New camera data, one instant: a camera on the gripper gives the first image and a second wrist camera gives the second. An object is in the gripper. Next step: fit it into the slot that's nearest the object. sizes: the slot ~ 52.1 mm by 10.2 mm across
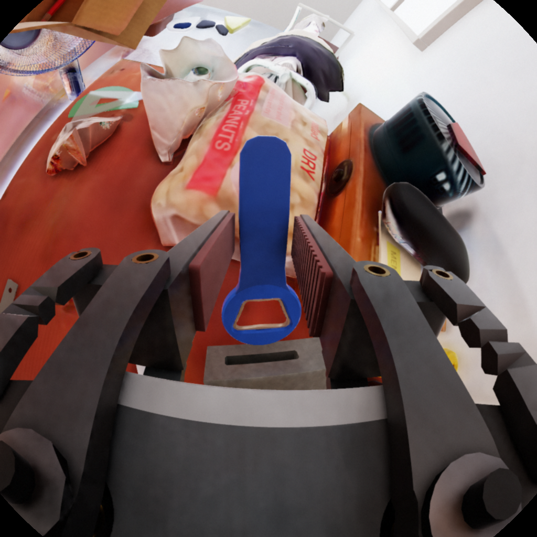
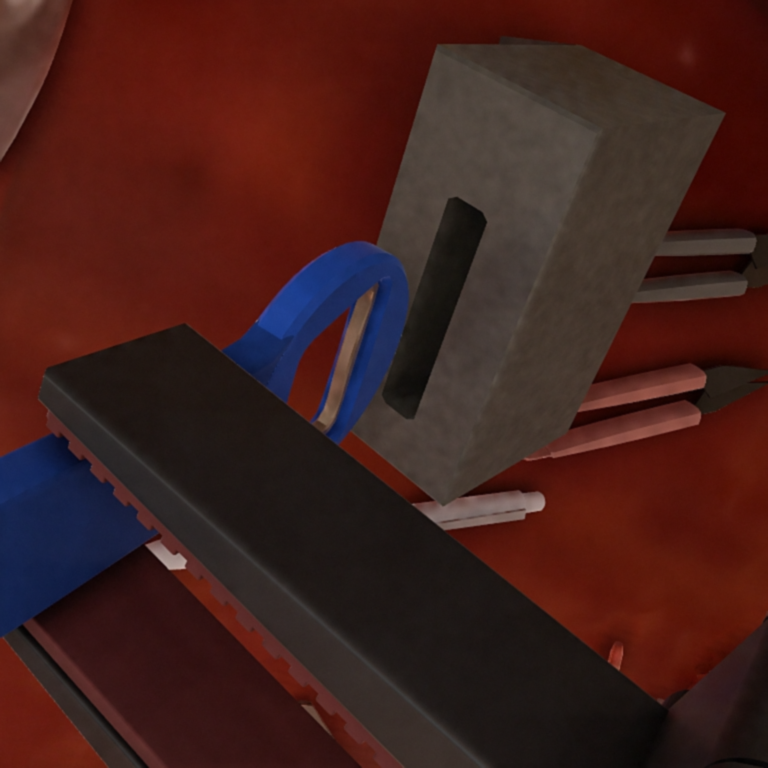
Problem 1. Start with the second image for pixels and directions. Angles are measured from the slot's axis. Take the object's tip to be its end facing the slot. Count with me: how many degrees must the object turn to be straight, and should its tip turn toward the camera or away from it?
7 degrees, toward the camera.
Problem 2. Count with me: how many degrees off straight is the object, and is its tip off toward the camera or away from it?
7 degrees, away from the camera.
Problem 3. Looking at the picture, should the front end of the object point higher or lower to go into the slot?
lower
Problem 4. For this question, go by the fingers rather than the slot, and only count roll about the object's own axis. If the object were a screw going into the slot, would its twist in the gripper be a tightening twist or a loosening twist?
It would be a loosening twist of 8 degrees.
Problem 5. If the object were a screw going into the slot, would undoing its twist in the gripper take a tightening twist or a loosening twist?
It would take a tightening twist of 8 degrees.
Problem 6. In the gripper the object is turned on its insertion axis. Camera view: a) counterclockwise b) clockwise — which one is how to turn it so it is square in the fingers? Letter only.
b
